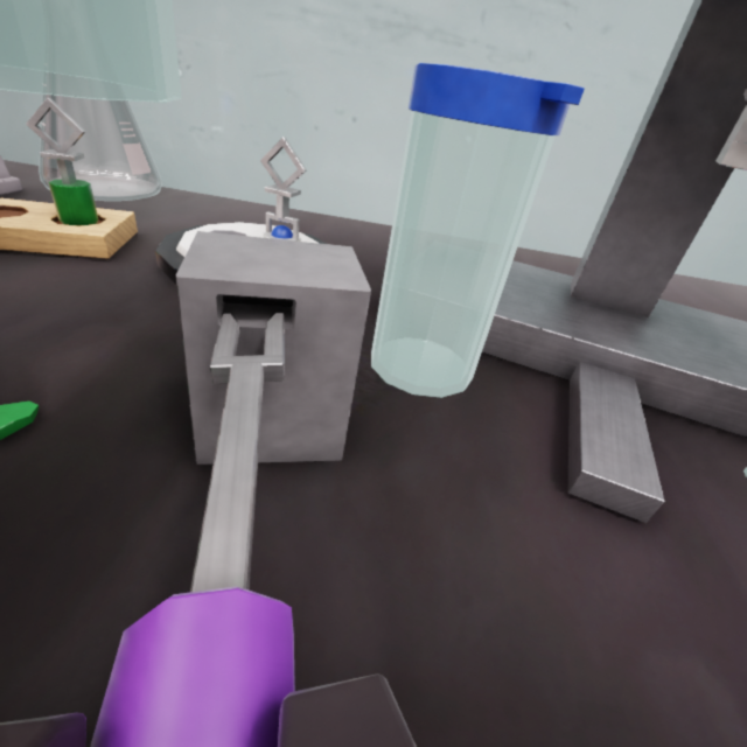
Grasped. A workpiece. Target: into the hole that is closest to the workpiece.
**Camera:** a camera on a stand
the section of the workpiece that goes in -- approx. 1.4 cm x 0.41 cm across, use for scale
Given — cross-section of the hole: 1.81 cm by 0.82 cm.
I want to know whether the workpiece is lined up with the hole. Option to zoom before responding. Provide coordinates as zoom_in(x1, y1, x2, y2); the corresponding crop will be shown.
zoom_in(120, 230, 380, 490)
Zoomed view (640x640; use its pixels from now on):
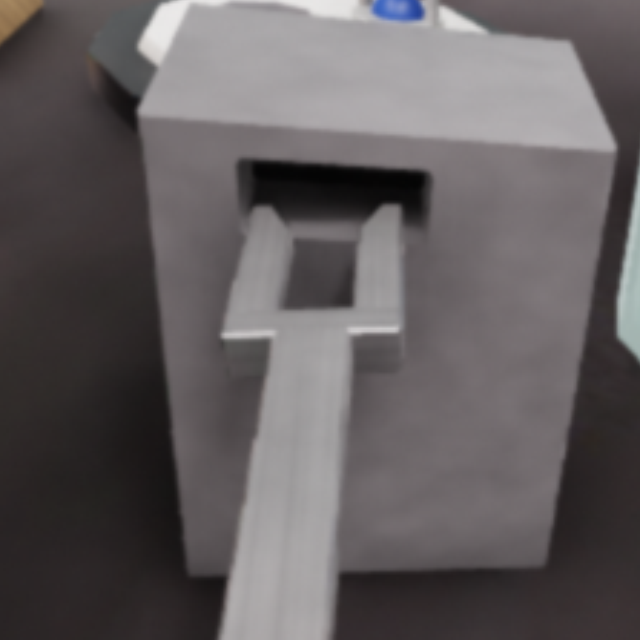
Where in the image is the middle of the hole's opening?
[336, 203]
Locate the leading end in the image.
[329, 222]
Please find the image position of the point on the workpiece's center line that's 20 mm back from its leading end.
[315, 338]
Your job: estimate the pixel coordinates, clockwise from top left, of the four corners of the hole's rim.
[235, 157], [433, 171], [428, 245], [239, 235]
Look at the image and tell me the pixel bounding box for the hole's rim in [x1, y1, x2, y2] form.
[235, 157, 433, 245]
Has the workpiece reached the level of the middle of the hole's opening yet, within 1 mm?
yes
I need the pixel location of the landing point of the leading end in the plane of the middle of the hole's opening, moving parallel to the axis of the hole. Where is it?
[330, 219]
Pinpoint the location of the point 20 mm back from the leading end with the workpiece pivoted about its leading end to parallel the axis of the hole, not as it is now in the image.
[320, 338]
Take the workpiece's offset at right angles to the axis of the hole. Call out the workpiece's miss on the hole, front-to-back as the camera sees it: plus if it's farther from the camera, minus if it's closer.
+1.8 mm
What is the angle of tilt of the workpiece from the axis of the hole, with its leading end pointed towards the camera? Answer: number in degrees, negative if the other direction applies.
+0.3
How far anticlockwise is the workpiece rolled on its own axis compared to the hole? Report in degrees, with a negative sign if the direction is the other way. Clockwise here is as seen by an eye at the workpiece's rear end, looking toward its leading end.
+5.3
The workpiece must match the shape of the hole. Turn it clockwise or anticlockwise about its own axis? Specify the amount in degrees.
5.3 degrees clockwise
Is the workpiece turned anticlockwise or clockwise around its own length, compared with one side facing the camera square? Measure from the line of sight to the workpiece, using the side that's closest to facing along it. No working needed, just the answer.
anticlockwise
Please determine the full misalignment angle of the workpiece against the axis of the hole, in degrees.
1.0
